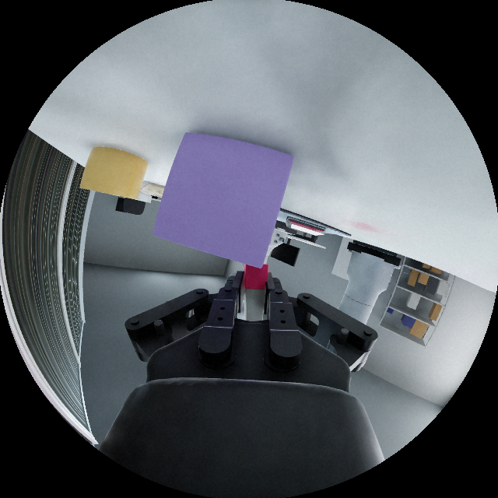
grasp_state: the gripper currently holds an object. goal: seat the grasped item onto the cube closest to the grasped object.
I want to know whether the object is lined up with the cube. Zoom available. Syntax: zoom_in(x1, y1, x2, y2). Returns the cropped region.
zoom_in(70, 110, 370, 410)
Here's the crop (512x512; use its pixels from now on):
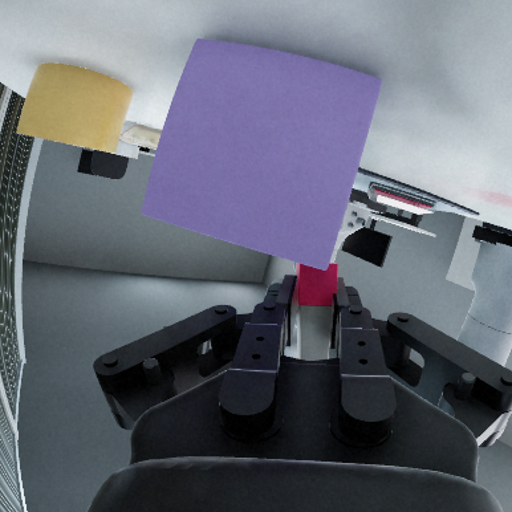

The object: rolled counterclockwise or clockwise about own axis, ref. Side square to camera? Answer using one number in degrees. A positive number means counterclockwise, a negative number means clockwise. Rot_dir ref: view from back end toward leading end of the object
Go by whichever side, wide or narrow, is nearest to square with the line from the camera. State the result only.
-6.1

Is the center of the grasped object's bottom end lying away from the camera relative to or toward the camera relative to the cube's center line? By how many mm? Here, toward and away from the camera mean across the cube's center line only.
Hard to tell from this view: probably between 16.0 mm away and 29.0 mm away. A closer look or another angle would help.

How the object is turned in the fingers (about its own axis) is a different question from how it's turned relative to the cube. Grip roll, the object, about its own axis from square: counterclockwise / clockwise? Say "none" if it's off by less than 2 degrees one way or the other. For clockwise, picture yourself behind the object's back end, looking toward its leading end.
Clockwise
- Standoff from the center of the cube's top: 9.3 mm

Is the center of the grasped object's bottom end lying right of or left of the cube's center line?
Right

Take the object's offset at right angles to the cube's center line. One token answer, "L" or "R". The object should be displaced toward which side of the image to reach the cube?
L
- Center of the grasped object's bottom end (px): [315, 262]

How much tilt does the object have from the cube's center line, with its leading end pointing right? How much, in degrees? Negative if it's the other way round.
-13.6

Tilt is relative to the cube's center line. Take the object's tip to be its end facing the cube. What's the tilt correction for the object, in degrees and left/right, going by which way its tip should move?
13.6° right
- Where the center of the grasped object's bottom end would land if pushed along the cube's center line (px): [320, 244]
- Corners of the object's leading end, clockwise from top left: [296, 260], [326, 261], [338, 263], [300, 262]
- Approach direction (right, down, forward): [0.28, -0.95, -0.12]
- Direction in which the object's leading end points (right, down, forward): [0.04, -1.00, 0.07]
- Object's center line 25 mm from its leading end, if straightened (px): [301, 306]

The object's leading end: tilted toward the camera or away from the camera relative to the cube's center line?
Away

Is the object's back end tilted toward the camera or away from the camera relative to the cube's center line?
Toward

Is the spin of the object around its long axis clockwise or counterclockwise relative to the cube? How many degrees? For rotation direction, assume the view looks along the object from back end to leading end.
2.8 degrees clockwise

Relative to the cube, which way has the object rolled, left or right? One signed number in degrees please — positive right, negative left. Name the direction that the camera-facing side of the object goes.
2.8
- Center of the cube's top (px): [247, 230]
